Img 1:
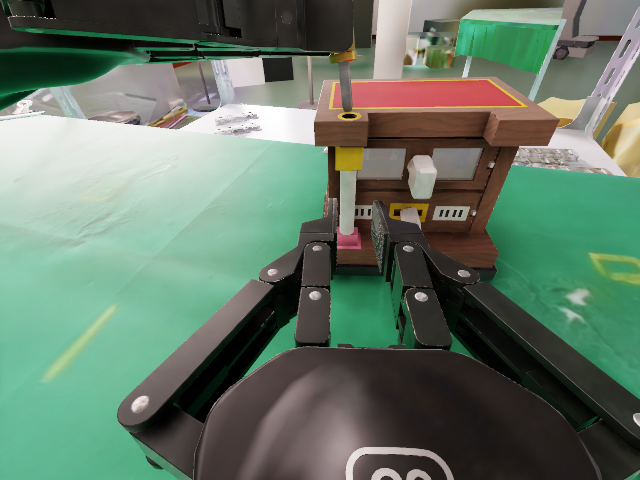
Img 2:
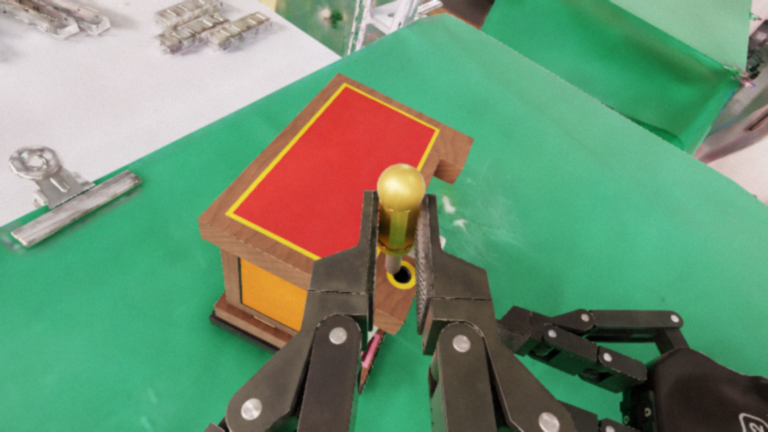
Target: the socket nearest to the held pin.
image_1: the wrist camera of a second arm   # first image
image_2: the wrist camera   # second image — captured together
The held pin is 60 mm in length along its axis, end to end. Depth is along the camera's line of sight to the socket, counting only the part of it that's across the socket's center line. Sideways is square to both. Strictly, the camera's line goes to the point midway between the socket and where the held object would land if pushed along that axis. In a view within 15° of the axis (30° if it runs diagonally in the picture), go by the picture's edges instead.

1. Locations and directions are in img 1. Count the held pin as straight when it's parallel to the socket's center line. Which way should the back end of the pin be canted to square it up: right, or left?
It should be canted right.
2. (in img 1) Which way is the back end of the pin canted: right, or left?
It's canted left.
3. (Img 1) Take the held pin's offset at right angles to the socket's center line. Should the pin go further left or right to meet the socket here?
right
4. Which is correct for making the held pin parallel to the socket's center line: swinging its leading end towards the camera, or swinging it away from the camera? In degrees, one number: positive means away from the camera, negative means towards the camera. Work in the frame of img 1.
12
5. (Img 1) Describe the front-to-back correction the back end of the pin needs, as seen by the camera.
Leaning toward the camera
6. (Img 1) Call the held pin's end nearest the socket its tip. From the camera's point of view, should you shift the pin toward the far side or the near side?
The near side
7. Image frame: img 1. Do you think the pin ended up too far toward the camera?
No
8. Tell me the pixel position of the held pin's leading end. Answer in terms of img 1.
[348, 111]
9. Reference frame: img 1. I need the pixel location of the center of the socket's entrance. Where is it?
[349, 116]
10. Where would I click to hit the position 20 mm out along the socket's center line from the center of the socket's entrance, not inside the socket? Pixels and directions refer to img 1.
[350, 75]
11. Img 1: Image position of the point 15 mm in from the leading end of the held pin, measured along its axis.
[345, 81]
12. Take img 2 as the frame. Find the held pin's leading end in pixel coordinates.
[392, 270]
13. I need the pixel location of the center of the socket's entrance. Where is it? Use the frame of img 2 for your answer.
[402, 274]
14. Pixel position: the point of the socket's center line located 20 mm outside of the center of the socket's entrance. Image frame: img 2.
[418, 249]
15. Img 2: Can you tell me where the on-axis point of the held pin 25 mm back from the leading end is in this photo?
[395, 238]
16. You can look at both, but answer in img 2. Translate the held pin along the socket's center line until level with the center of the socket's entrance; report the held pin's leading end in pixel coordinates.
[391, 271]
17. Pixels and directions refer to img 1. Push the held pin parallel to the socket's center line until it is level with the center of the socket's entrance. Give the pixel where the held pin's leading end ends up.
[347, 113]
